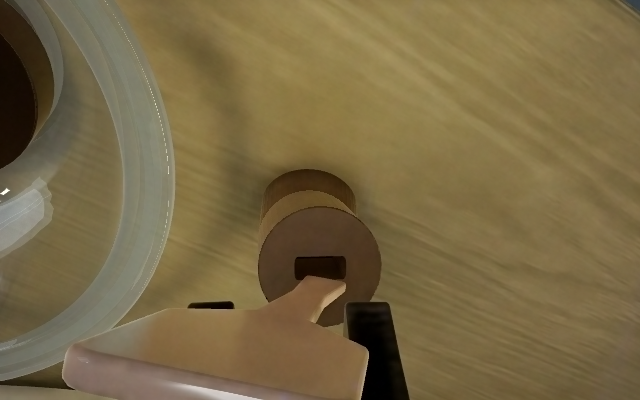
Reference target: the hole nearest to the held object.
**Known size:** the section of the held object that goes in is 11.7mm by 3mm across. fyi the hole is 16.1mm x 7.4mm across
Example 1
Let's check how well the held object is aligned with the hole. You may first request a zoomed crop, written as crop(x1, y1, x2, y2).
crop(260, 230, 370, 340)
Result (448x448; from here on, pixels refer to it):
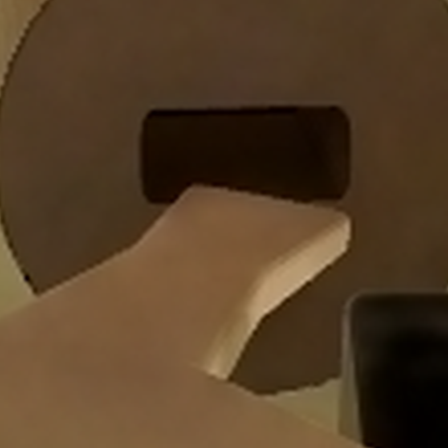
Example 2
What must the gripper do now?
Tilt the held object's tail end 9° to the right and 11° toward the bottom of the picture, pivoting on its leading end. Twist it 11° anticlockwise, as seen from its tail end. Then guide it straight in.
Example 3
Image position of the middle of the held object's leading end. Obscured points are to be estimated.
(268, 218)
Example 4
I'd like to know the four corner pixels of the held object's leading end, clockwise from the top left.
(196, 182), (347, 211), (339, 253), (189, 224)
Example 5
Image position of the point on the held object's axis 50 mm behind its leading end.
(210, 270)
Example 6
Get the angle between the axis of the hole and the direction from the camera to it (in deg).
14°
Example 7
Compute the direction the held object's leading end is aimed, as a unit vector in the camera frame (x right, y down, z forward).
[0.07, 0.07, 1.00]
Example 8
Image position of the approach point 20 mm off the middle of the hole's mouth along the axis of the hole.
(272, 218)
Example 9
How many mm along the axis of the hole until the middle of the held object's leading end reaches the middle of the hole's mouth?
Hard to tell when looking along the axis: about 0 to 20 mm. A look from the side would settle it.
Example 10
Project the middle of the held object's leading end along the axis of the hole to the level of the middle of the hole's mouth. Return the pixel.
(246, 164)
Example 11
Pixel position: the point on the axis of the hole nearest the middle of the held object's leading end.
(268, 208)
